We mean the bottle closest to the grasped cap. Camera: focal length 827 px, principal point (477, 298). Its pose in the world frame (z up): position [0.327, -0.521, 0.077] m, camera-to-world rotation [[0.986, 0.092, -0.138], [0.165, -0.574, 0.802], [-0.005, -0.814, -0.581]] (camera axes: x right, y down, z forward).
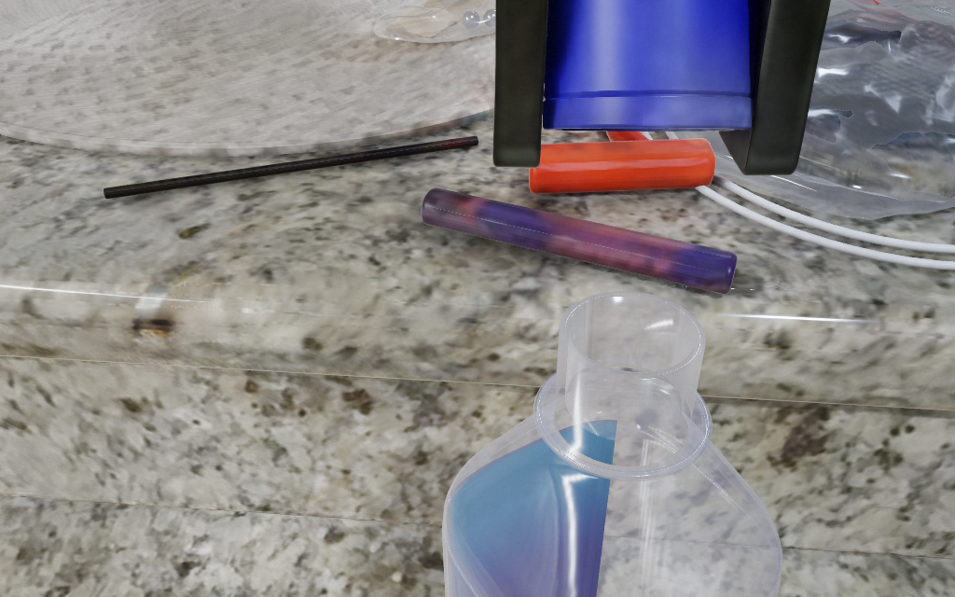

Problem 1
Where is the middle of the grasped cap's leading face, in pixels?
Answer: (645, 129)

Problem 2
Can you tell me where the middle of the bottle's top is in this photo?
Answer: (631, 331)

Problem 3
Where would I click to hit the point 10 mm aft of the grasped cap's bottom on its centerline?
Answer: (648, 60)

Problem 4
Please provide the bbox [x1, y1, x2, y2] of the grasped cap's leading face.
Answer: [542, 127, 753, 131]

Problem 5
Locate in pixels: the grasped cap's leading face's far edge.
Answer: (649, 131)

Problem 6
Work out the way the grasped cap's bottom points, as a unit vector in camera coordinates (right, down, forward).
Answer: [-0.01, 0.98, 0.18]

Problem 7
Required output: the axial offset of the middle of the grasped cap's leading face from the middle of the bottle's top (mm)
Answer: 37.6 mm

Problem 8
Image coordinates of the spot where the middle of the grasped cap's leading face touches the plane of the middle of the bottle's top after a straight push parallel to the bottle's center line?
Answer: (621, 329)

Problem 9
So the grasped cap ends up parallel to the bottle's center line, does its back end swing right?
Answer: yes

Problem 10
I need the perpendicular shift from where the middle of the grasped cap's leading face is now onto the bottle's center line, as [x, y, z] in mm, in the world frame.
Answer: [1.7, -0.3, 0.0]

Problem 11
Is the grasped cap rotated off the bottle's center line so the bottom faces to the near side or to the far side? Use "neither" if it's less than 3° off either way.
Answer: near side

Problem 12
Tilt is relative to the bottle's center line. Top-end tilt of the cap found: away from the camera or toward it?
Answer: The top end is tilted 25° away from the camera.

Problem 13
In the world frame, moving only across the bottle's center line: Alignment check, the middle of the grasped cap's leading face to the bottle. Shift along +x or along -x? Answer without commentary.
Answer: +x

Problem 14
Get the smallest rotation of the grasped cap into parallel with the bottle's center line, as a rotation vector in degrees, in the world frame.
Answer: [25, 4, 0]

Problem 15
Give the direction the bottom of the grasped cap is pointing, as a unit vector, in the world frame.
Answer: [0.06, -0.42, -0.91]
